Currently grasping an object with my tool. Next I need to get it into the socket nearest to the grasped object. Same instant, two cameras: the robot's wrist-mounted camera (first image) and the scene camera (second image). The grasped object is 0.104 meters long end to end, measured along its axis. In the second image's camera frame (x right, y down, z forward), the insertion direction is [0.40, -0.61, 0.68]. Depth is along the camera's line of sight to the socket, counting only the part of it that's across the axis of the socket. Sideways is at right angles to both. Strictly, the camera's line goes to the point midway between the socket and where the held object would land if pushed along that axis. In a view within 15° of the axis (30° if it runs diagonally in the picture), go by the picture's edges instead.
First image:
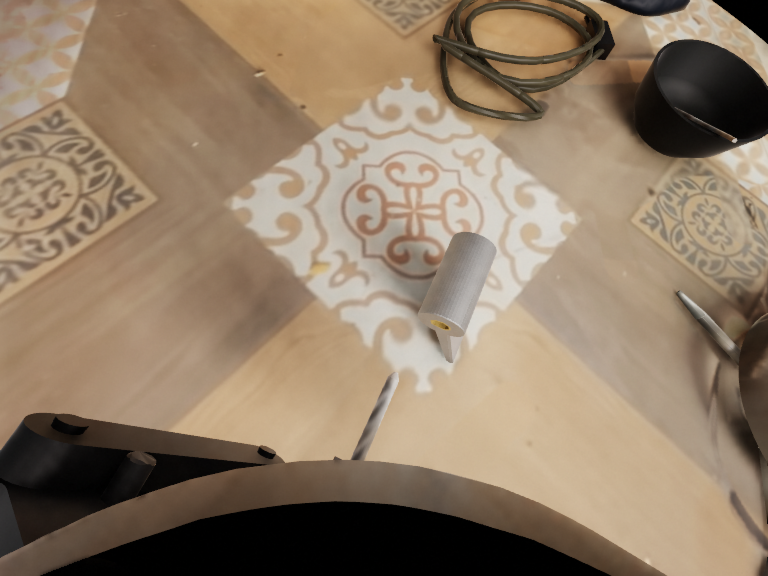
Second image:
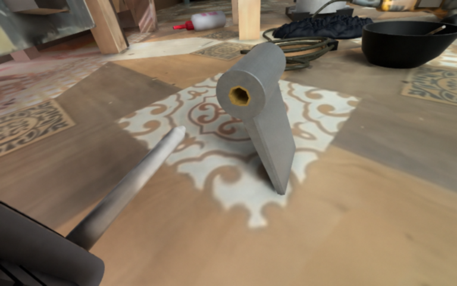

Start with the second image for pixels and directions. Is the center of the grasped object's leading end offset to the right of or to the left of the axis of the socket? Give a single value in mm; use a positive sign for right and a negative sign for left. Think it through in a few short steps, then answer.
Leading end at (183, 127), socket at (239, 97)
Gap along the axis ≈ 28.8 mm
Pushed straight in, it lands at (218, 92)
Its miss has a component of 18.2 px left
Scale that way ≈ 2.26 px/mm
Offset = 18.2 / 2.26 = 8.1 mm
Answer: -8.1
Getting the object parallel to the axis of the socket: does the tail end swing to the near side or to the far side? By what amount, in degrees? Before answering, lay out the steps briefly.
Leading end at (183, 127)
30 mm back along its center line: (116, 201)
If it were straight, that would be at (112, 197)
The difference has a component of 1.0 px to the far side
At about 1.01 px/mm, that's 1.0 / 1.01 = 1.0 mm
Its tail end leans asin(1.0 / 30) = 2° that way, so its leading end points to the near side
Answer: 2° to the near side
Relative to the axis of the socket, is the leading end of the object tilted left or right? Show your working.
Leading end at (183, 127)
30 mm back along its center line: (116, 201)
If it were straight, that would be at (112, 197)
The difference has a component of 4.8 px right
At about 4.27 px/mm, that's 4.8 / 4.27 = 1.1 mm
Its tail end leans asin(1.1 / 30) = 2° that way, so its leading end points left
Answer: Left
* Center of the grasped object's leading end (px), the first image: (396, 372)
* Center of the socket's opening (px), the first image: (440, 325)
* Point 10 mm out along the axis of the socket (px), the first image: (432, 344)
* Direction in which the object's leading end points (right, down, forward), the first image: [0.42, -0.86, 0.28]
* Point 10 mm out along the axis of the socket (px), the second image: (230, 108)
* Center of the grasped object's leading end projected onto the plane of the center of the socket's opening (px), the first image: (421, 315)
